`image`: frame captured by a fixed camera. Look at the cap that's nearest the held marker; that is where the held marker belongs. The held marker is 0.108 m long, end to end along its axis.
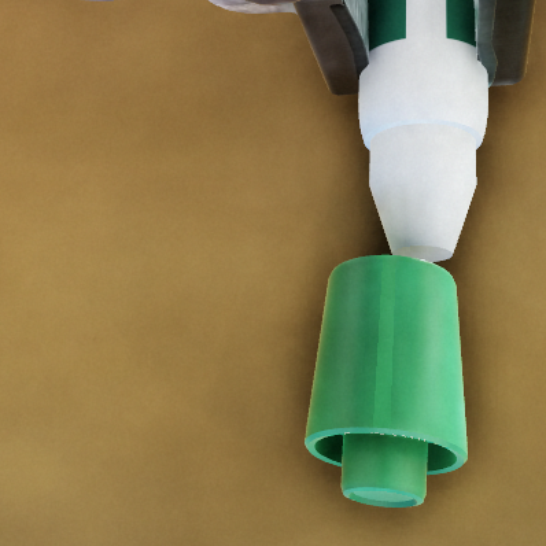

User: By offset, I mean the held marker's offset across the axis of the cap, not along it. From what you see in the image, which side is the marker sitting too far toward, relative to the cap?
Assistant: The right
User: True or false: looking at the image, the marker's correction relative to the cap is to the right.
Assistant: False
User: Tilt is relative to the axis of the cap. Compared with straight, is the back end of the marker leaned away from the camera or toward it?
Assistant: Toward the camera
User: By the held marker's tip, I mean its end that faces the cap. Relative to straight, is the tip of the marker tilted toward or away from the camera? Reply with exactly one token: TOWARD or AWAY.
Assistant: AWAY
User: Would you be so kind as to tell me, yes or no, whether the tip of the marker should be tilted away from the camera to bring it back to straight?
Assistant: No
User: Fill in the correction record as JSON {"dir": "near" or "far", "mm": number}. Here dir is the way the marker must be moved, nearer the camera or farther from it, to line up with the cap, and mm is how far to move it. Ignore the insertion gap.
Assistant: {"dir": "near", "mm": 5}
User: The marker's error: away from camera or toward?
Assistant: Away from the camera.
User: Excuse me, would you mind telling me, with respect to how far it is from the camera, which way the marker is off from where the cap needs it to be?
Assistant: Too far from the camera
